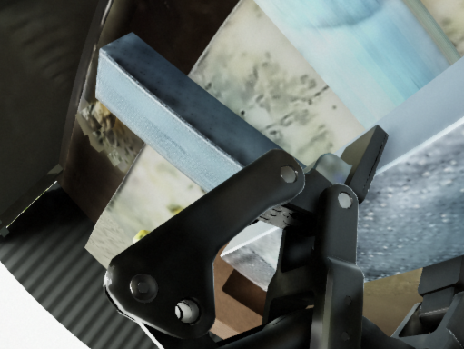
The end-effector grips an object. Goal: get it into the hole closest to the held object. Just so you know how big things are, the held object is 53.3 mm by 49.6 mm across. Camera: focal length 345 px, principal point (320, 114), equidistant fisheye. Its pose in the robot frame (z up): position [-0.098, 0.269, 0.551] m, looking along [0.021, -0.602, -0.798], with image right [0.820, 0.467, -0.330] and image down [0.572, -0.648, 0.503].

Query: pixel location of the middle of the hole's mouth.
(264, 284)
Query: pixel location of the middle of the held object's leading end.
(265, 253)
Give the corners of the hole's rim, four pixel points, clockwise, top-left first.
(250, 241), (303, 277), (279, 327), (220, 289)
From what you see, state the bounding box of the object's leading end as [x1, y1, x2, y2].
[219, 207, 305, 300]
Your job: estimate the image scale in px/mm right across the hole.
1.2
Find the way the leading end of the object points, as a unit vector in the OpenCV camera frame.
[-0.56, 0.50, 0.66]
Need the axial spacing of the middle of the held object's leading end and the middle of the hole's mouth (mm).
25.5 mm
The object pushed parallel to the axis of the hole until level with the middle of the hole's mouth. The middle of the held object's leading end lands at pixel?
(252, 262)
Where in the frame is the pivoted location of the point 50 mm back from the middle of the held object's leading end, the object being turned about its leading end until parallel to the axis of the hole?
(297, 229)
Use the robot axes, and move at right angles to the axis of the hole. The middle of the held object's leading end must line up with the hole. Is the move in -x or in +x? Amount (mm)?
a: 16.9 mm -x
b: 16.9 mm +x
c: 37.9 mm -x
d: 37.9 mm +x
b
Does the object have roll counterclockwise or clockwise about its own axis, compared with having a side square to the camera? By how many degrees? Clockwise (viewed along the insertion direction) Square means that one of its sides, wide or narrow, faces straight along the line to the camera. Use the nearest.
Counterclockwise, 32 degrees
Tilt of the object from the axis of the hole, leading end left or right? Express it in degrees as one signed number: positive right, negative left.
-3
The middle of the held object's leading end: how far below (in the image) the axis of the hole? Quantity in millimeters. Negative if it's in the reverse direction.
-15.9
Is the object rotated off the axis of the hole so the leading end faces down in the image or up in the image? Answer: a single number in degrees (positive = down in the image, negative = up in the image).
-7
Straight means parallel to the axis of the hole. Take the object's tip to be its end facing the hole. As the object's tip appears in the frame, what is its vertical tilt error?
Tip tilted up
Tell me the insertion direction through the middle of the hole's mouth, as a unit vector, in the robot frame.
[-0.07, -1.00, 0.00]
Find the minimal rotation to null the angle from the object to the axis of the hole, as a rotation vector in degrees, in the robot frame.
[-5, 0, 5]
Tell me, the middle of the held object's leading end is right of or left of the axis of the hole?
Left
